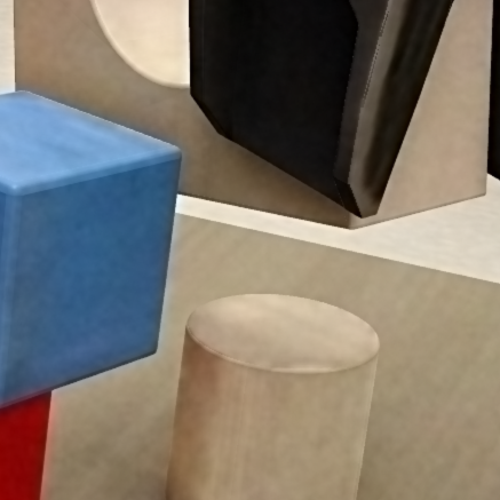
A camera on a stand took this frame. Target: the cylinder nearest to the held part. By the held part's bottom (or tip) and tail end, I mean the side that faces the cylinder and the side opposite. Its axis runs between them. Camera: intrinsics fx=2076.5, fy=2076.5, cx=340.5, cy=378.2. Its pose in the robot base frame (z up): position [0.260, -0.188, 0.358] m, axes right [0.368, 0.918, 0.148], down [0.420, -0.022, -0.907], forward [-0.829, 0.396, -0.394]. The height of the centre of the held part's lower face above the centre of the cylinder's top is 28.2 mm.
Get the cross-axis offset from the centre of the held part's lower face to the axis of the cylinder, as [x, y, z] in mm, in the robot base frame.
[-11.8, 14.3, 0.0]

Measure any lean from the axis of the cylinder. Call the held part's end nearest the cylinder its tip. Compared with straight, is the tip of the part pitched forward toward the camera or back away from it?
The tip is pitched forward toward the camera.

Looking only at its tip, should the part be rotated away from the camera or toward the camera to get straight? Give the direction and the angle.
Away from the camera, 6.1°

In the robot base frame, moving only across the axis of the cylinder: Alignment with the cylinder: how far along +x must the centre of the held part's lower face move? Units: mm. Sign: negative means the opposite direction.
-11.8

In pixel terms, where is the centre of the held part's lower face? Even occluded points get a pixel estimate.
(244, 177)

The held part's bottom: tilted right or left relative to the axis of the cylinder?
Right

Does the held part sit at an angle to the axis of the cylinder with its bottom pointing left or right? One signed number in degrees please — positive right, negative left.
7.5

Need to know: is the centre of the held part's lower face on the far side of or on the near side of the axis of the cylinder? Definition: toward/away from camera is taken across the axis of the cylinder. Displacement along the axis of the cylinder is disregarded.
Near side

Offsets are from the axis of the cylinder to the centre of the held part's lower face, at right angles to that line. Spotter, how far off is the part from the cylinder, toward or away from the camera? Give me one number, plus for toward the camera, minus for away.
+16.4 mm

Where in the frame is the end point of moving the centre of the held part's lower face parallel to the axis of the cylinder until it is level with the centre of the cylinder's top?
(219, 363)

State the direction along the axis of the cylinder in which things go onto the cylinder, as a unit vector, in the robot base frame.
[0.00, 0.00, -1.00]

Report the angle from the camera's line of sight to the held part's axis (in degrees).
78.2

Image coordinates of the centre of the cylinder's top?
(283, 329)

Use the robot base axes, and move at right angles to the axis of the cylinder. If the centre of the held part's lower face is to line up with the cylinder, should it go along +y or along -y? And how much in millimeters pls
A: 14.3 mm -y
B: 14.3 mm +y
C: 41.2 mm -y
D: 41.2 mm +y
B

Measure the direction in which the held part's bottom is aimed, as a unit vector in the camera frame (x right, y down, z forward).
[-0.02, 0.95, 0.30]

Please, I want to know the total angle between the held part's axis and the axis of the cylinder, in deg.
9.7
